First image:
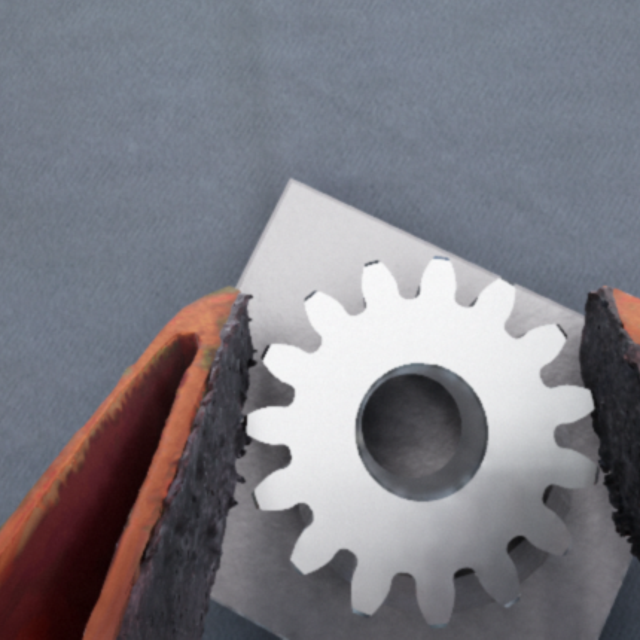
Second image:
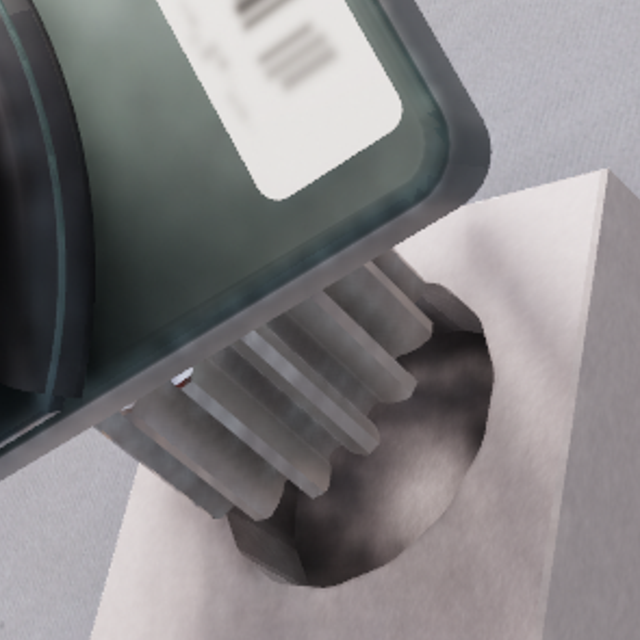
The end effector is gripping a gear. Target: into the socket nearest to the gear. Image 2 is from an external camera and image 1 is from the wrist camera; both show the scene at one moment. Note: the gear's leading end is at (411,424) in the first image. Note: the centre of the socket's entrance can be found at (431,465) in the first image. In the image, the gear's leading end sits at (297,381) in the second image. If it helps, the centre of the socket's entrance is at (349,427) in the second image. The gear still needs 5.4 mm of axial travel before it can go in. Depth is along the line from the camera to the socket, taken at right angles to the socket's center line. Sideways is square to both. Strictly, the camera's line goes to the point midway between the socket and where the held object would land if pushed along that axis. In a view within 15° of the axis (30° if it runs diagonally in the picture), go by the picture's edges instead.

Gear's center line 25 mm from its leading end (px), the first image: (421,430)
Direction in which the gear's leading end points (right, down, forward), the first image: [0.01, 0.25, 0.97]
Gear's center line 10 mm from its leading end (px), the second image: (250,339)
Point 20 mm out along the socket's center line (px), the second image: (246,357)
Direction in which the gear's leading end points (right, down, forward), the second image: [0.64, 0.56, 0.53]
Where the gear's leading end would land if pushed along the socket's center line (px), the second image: (323,399)
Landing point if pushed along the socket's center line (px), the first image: (411,420)
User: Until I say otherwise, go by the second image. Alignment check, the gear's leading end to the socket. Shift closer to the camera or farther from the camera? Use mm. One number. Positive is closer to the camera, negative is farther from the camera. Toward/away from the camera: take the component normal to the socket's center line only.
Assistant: 7.4
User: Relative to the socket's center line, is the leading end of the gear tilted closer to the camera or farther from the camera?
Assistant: Closer
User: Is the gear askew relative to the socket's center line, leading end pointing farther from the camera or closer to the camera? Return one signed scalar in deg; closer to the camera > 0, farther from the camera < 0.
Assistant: 3
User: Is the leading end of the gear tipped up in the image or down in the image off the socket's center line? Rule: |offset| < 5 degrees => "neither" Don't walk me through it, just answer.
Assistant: Down
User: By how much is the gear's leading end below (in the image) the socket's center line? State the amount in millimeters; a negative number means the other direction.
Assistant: -1.1
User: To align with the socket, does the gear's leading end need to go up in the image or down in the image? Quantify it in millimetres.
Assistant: Down, 1.1 mm
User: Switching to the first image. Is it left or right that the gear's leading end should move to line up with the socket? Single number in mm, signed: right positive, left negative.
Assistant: 3.0
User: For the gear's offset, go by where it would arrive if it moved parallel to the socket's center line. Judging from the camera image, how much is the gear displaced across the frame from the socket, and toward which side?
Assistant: 3.0 mm toward the left
